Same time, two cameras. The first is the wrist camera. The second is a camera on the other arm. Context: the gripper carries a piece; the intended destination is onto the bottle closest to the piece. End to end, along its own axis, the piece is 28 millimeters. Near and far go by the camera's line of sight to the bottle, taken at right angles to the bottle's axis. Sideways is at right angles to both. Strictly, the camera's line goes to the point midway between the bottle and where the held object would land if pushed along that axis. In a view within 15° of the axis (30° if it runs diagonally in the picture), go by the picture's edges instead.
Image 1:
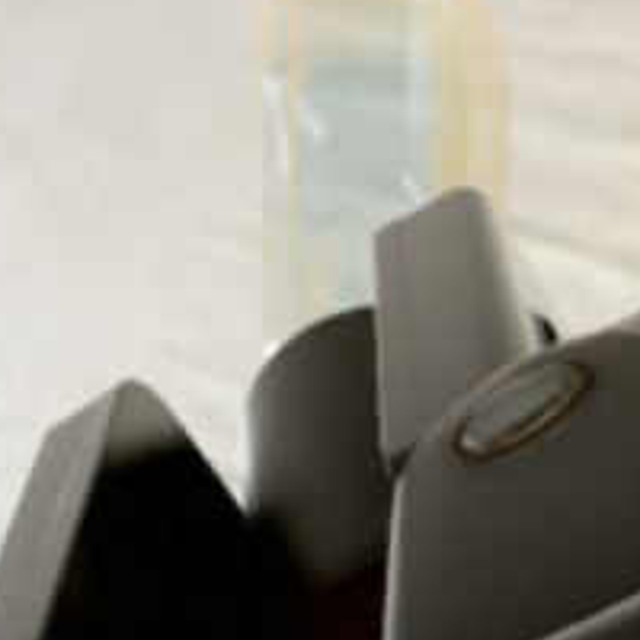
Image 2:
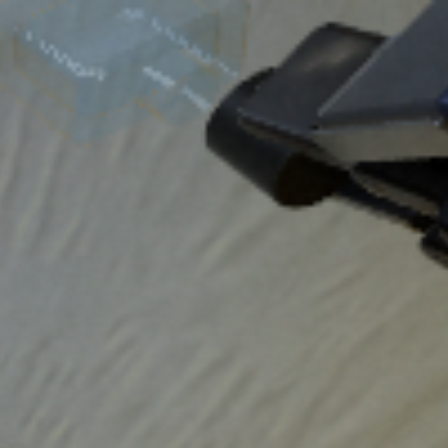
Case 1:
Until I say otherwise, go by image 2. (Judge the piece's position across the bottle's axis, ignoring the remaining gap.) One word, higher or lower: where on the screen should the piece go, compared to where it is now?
lower

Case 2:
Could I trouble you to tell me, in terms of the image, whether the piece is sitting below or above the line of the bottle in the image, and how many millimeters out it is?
Above, 3.8 mm

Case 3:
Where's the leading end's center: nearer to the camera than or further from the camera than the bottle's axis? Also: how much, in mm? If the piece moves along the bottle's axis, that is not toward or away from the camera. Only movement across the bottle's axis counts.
0.3 mm further

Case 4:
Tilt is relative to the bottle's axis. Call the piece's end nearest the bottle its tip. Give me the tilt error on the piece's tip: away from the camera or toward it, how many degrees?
Toward the camera, 2°

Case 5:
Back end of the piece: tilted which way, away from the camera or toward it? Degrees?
Away from the camera, 2°
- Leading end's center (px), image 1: (385, 434)
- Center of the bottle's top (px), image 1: (396, 339)
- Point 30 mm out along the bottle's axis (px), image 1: (429, 563)
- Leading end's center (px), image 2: (254, 112)
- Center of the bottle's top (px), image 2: (190, 96)
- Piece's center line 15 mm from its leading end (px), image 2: (292, 140)
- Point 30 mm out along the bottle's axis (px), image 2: (263, 146)
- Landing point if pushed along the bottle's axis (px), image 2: (206, 81)
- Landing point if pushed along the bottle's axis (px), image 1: (368, 302)
